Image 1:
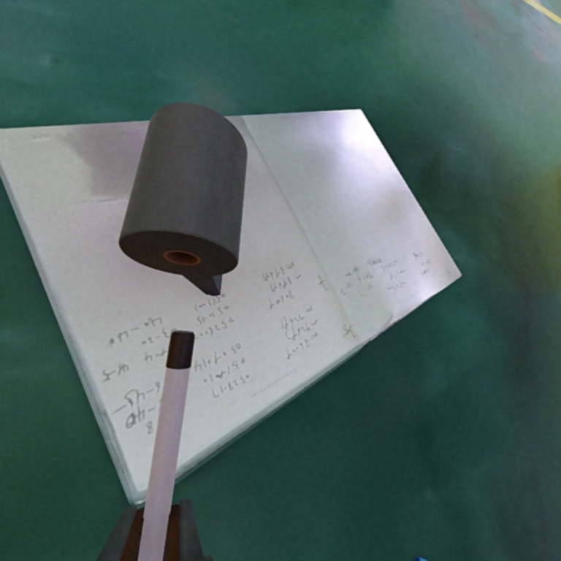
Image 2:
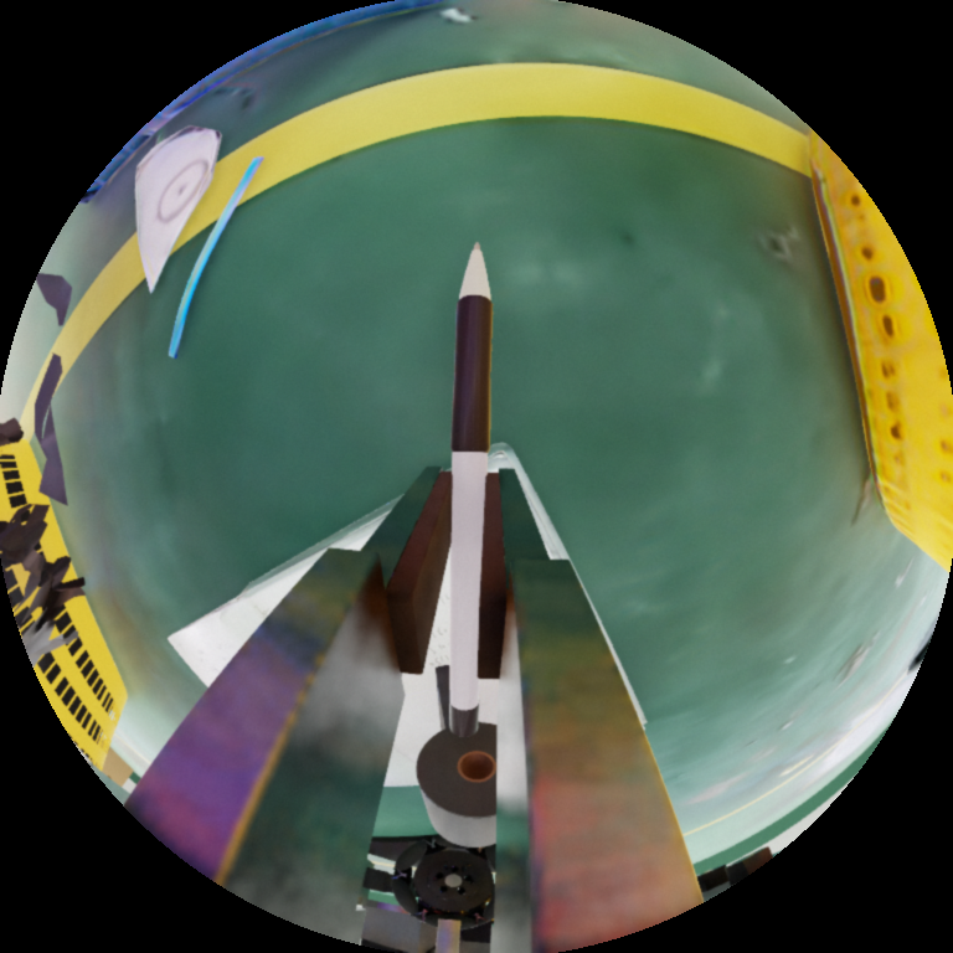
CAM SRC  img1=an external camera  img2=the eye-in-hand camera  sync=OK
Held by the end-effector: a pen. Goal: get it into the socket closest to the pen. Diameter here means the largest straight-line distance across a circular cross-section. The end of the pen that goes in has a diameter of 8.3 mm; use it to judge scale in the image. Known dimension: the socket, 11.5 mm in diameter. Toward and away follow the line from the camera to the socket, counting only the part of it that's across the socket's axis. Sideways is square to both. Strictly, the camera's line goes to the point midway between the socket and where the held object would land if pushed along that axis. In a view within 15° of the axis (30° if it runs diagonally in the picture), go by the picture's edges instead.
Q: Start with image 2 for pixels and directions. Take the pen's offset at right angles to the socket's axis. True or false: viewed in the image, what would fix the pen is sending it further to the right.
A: True

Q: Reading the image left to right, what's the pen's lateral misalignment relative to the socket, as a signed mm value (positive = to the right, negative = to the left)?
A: -4.3 mm

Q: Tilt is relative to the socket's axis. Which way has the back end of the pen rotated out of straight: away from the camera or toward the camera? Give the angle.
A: Away from the camera, 13°
